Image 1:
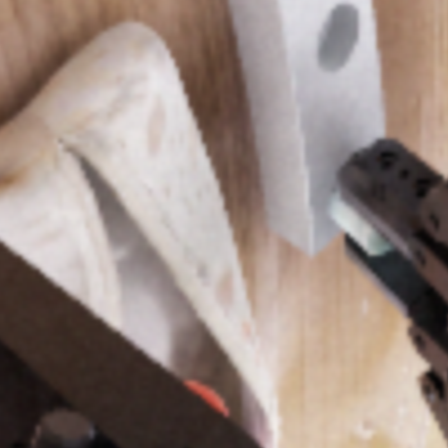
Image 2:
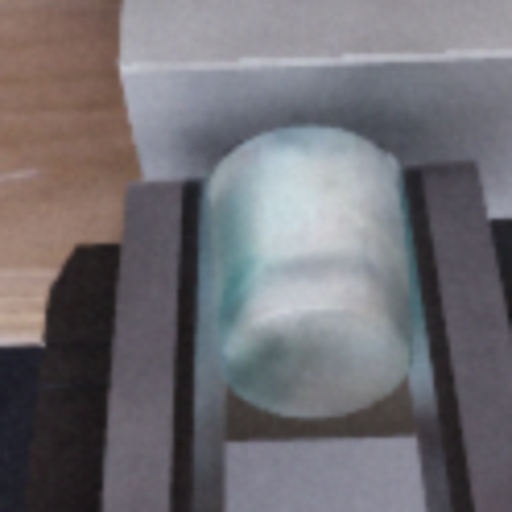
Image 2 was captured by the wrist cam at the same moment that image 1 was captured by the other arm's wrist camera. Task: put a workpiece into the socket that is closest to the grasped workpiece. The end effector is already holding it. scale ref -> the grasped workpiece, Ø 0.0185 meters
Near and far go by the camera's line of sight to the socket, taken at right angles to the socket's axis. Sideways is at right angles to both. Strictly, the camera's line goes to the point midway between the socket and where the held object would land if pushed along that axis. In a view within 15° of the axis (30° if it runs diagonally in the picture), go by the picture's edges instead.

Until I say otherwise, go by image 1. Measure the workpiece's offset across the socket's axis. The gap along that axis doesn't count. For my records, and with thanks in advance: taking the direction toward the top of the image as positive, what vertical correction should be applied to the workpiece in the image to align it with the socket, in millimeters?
+3.5 mm

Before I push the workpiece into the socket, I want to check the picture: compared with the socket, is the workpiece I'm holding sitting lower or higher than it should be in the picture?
lower

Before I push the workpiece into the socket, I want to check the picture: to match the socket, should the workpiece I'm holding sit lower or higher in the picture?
higher

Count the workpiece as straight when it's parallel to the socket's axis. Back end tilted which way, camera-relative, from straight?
Toward the camera.

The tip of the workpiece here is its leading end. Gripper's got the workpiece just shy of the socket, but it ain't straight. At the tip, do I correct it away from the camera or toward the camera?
Toward

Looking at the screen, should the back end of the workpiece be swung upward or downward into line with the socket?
upward

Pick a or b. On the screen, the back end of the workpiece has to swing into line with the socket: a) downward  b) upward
b

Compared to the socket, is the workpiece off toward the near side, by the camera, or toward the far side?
Toward the near side, 2.8 mm.

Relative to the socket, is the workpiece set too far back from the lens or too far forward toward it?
Too far forward toward the lens, 2.8 mm.
